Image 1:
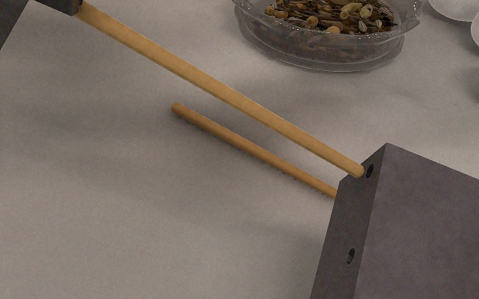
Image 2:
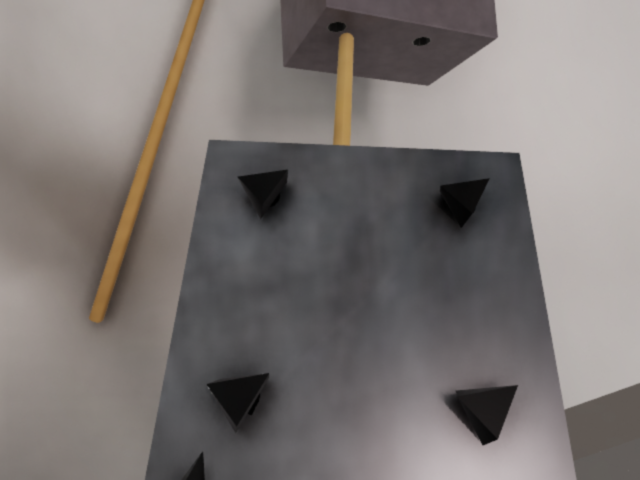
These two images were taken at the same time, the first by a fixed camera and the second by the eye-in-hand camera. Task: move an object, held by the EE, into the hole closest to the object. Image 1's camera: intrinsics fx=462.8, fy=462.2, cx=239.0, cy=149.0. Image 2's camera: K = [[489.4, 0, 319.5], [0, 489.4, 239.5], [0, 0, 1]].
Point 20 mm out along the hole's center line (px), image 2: (340, 85)
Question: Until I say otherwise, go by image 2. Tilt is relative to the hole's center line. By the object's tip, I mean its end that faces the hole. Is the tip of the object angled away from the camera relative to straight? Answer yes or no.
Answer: yes
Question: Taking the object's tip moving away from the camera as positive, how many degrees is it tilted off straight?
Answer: 6.3°
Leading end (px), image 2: (346, 35)
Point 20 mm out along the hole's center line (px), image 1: (319, 150)
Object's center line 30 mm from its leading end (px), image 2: (342, 120)
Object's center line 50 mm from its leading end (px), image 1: (241, 103)
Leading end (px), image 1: (362, 173)
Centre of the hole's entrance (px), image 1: (369, 171)
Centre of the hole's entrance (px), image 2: (336, 27)
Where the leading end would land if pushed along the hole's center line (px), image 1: (369, 176)
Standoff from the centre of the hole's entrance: 3 mm
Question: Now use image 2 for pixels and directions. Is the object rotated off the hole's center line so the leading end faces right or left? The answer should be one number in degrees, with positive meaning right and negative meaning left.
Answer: 5.4
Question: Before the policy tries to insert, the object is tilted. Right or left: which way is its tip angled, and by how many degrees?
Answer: Right, 5.4 degrees
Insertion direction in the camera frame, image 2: [-0.05, -0.99, 0.10]
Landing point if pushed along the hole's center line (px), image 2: (346, 26)
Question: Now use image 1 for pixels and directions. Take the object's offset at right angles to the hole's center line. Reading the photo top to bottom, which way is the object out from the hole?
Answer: Toward the bottom
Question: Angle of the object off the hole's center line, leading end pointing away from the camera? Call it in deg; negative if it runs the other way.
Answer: -0.8
